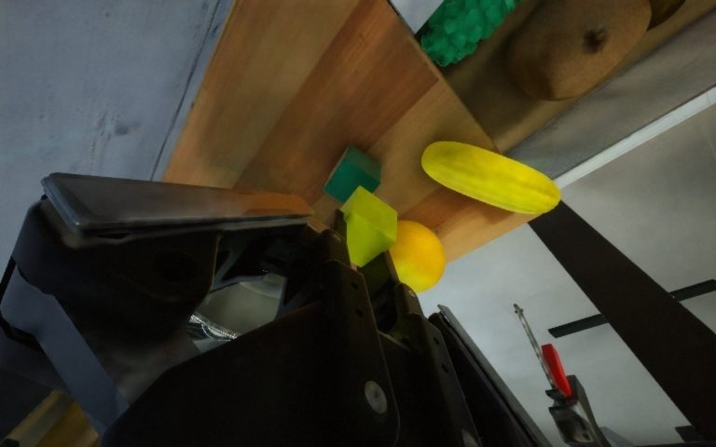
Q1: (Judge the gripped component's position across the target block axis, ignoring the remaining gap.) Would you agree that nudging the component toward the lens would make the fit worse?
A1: No

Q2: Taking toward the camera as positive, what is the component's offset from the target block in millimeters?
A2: -6 mm

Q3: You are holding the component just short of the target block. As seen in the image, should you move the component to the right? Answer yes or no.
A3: No

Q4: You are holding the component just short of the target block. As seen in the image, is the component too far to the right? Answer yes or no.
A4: Yes

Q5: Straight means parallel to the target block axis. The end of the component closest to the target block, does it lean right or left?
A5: It leans right.

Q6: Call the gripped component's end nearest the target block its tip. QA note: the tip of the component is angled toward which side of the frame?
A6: Right

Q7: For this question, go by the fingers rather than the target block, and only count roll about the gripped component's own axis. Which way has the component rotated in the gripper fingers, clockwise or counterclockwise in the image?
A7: Counterclockwise
